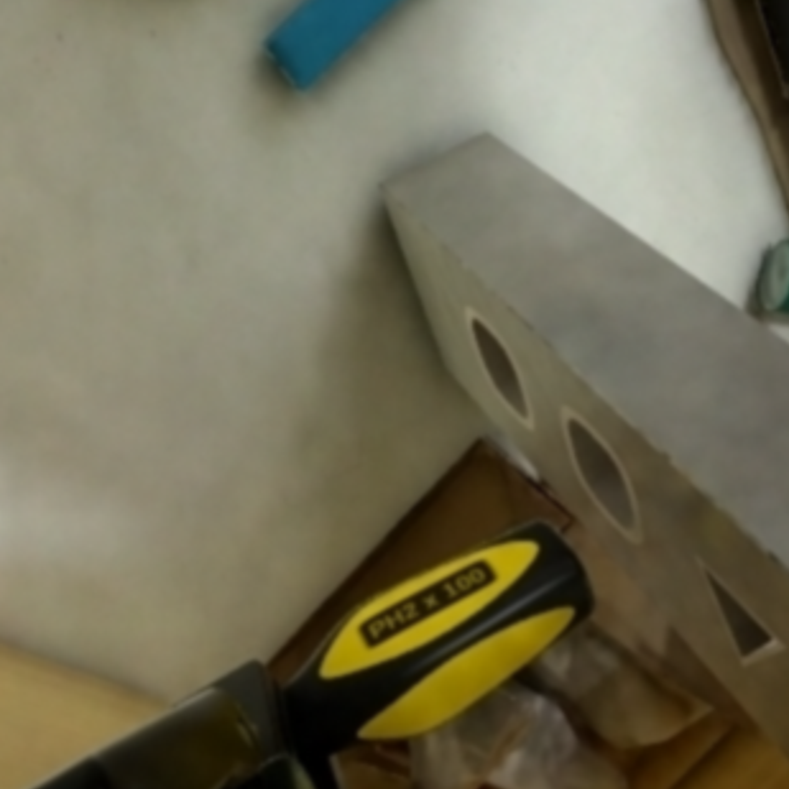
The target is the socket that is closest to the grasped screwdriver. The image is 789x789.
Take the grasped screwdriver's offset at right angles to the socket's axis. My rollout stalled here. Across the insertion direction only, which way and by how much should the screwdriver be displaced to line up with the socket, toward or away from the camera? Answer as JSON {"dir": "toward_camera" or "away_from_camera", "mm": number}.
{"dir": "away_from_camera", "mm": 9.3}

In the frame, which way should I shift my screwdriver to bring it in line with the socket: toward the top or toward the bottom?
top

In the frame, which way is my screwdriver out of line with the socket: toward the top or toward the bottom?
bottom
